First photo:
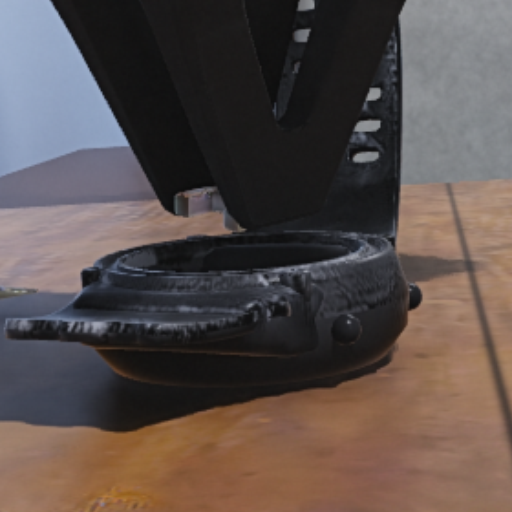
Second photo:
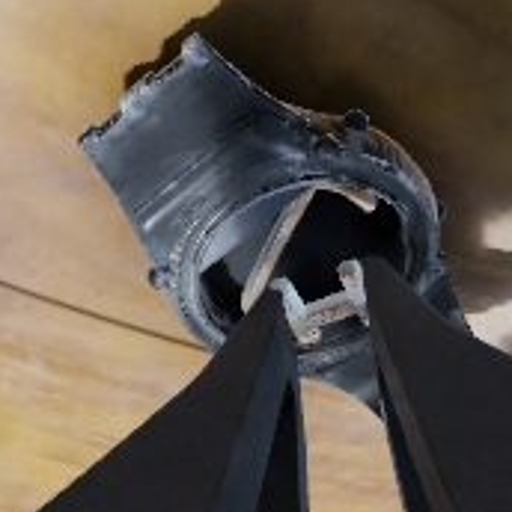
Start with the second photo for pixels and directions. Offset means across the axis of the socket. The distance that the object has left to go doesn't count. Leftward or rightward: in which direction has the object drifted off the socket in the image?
Rightward

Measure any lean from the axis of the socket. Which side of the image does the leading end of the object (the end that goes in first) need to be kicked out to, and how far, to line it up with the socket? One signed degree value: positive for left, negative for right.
9.4°
